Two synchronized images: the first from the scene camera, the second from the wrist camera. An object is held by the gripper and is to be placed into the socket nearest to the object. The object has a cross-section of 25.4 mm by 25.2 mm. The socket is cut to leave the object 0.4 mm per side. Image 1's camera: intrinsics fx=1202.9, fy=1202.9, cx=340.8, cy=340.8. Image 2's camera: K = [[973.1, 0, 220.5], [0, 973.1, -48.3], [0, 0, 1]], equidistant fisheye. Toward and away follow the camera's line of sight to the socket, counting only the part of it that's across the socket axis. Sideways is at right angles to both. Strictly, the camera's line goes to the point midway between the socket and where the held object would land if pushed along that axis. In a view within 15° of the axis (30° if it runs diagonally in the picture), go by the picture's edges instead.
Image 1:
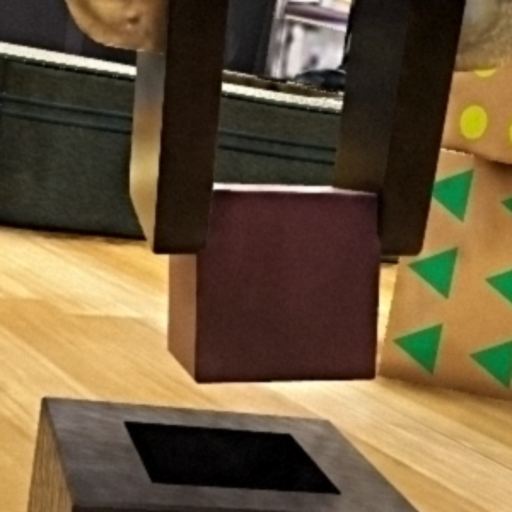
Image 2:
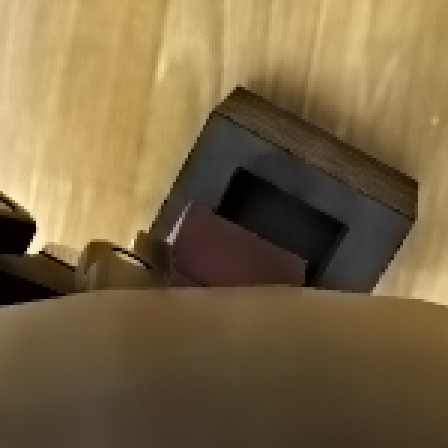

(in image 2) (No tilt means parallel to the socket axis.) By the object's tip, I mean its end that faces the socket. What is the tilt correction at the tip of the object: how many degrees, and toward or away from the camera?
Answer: 5° away from the camera
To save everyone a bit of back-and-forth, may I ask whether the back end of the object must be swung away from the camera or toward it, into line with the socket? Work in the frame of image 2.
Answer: Toward
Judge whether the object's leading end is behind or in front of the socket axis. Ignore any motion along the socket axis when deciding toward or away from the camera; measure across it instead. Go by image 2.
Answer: Behind
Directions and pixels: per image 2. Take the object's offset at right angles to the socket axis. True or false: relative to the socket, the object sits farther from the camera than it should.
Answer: True
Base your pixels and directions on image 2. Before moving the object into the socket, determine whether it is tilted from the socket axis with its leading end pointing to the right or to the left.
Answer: Left
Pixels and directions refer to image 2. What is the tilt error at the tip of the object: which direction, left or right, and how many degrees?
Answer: Left, 7°
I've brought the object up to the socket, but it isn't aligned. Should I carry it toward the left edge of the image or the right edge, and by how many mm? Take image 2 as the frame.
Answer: The right edge, 5.2 mm
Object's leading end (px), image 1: [266, 365]
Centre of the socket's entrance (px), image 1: [227, 456]
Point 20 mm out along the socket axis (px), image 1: [250, 320]
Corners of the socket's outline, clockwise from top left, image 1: [122, 421], [290, 433], [342, 494], [152, 483]
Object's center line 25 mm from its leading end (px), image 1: [271, 193]
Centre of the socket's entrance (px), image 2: [264, 247]
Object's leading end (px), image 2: [219, 277]
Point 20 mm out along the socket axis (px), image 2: [246, 284]
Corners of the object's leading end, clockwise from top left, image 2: [191, 198], [307, 260], [244, 350], [134, 292]
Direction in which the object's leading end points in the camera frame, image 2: [0.14, -0.19, 0.97]
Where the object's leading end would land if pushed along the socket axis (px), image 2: [231, 255]
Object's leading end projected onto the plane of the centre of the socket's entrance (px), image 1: [253, 446]
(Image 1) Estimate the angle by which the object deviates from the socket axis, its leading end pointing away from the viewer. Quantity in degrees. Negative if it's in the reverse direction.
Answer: -3
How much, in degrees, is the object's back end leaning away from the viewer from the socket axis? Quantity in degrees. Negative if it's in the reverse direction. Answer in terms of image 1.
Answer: 3
